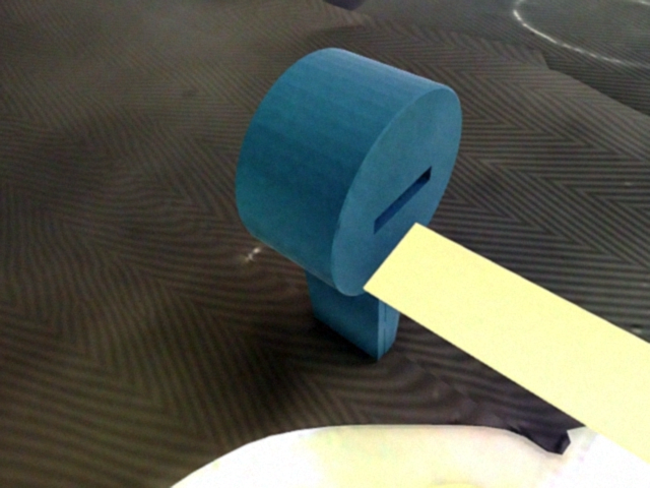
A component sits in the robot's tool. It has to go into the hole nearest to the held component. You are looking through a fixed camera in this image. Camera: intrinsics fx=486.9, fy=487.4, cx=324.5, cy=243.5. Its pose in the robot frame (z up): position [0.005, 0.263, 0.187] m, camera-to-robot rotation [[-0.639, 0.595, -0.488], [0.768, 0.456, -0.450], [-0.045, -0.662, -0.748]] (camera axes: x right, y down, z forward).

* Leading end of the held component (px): (390, 254)
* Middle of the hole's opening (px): (403, 198)
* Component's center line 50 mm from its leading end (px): (579, 360)
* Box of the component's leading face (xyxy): [363, 221, 415, 289]
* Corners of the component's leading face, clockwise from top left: (415, 221), (415, 225), (363, 289), (363, 286)
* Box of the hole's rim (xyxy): [373, 165, 431, 235]
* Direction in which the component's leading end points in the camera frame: [-0.79, -0.47, 0.40]
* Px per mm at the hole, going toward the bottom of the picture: 3.5
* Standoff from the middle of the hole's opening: 7.8 mm
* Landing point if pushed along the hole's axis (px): (366, 241)
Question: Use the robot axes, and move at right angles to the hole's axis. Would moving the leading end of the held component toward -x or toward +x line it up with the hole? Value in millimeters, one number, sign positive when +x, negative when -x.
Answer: -17.8
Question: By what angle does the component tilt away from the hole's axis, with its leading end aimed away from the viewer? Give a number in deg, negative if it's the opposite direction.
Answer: -3
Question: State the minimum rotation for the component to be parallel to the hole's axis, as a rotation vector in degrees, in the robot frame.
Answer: [3, 0, -2]
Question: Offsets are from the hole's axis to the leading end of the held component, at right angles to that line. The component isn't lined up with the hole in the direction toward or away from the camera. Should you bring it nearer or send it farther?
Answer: Farther
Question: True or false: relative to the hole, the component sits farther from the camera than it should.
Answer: False
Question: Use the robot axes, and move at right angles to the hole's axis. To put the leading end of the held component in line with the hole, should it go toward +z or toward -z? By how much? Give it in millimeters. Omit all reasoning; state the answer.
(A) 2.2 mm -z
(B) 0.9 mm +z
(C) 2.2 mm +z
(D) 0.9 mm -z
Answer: C
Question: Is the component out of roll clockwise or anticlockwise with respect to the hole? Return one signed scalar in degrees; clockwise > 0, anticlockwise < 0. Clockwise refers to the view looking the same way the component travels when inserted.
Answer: -6
